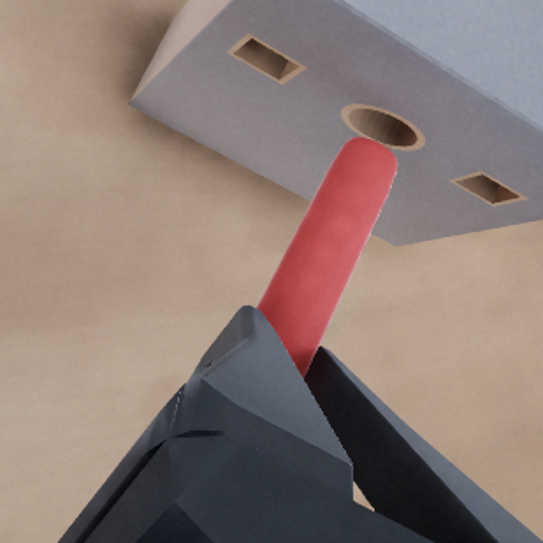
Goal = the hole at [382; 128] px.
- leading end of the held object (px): (373, 151)
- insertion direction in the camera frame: [0.34, -0.86, 0.37]
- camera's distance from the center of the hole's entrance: 19.8 cm
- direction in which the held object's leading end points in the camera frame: [0.39, -0.82, 0.42]
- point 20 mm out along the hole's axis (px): (350, 208)
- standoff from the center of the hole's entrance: 10 mm
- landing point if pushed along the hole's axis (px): (390, 108)
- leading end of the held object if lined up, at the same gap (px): (366, 168)

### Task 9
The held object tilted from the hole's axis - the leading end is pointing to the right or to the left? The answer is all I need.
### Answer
right

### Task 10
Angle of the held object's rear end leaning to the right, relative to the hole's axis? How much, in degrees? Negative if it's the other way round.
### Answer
-4

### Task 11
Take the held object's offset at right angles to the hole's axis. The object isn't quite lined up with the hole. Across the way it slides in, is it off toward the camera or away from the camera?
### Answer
toward

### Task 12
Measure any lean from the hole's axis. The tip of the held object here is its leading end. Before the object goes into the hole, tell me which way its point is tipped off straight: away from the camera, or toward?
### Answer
Away

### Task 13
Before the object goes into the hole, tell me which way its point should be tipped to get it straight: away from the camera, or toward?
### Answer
Toward
